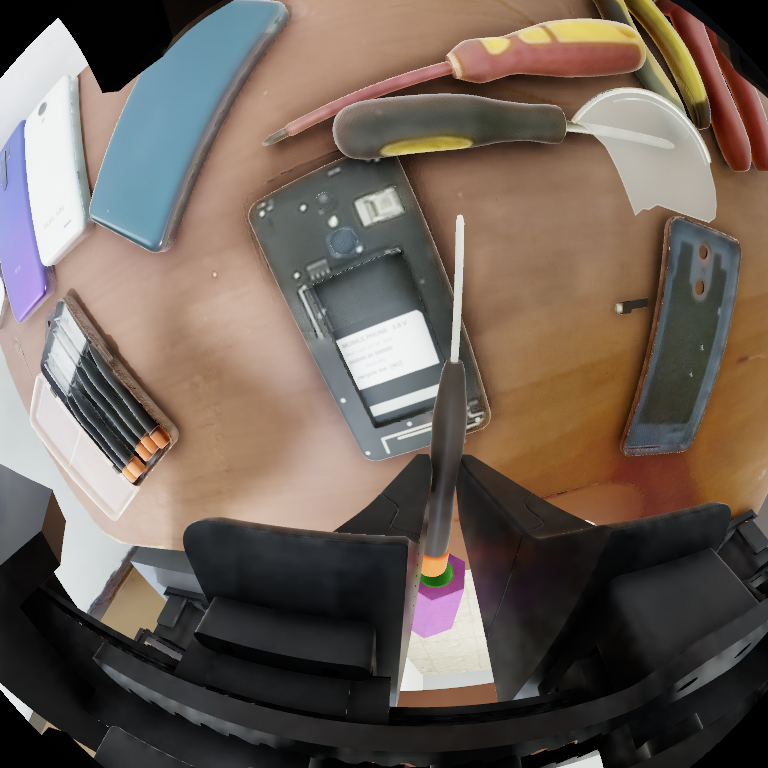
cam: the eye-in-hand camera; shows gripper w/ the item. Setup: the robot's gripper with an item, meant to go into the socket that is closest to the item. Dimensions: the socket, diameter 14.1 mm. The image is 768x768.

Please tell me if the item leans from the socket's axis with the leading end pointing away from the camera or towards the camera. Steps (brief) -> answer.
If it were straight, the item would be seen about 36° from end-on
It's seen about 37° from end-on
Its back end leans 37 - 36 = 1° away from the camera, so its leading end points towards the camera
Answer: towards
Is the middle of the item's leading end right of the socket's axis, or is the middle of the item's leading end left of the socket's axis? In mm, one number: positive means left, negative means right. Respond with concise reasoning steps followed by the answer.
Leading end at x=431, y=566, socket at x=435, y=572
Gap along the axis ≈ 6.8 mm
Pushed straight in, it lands at x=430, y=576
Its miss has a component of 4.6 px left
Scale that way ≈ 2.42 px/mm
Offset = 4.6 / 2.42 = 1.9 mm
Answer: 1.9
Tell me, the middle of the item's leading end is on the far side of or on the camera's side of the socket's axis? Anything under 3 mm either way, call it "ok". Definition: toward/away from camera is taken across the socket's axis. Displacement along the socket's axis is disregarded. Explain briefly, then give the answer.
Leading end at x=431, y=566, socket at x=435, y=572
Gap along the axis ≈ 6.8 mm
Pushed straight in, it lands at x=430, y=576
Its miss has a component of 4.3 px towards the camera
Scale that way ≈ 1.92 px/mm
Offset = 4.3 / 1.92 = 2.2 mm
Answer: ok
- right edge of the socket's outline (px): x=452, y=574
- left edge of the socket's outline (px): x=418, y=570
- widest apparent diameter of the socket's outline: 34 px
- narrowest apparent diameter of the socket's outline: 27 px
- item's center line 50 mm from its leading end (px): x=444, y=468
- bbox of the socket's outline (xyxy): [418, 559, 452, 586]
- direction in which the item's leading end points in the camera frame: [0.00, 0.93, 0.38]
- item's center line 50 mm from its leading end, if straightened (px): x=443, y=471
